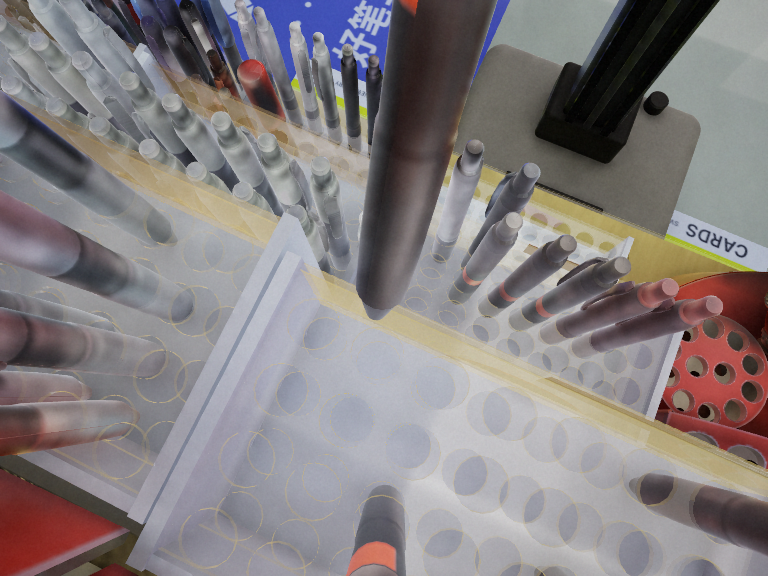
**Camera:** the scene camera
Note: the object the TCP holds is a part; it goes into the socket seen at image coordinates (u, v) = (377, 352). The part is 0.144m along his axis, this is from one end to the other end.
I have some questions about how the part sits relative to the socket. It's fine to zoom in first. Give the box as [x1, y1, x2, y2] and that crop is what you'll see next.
[260, 210, 450, 400]
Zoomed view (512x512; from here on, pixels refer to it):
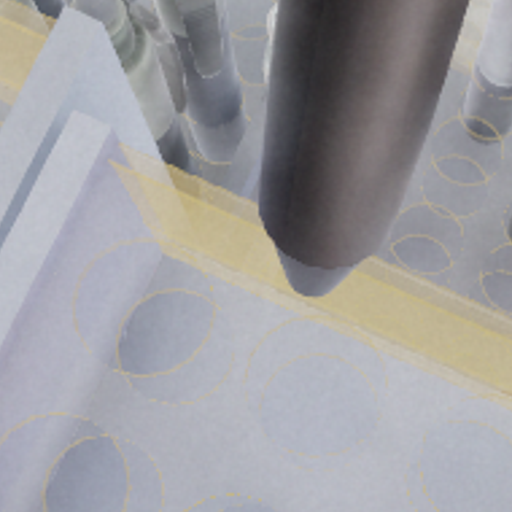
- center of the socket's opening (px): (315, 384)
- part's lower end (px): (311, 280)
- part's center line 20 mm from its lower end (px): (336, 162)
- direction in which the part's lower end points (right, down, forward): [-0.10, 0.45, 0.89]
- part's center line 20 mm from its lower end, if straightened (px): (309, 223)
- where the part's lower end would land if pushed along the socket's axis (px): (312, 312)

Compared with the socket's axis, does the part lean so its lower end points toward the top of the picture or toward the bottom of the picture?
down

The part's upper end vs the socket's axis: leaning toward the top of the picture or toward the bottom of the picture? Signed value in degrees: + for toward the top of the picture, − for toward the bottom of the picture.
13

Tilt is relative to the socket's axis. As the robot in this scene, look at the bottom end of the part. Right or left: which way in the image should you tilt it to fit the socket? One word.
right

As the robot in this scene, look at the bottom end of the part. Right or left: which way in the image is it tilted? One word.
left

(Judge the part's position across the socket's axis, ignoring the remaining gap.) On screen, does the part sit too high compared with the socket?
Yes
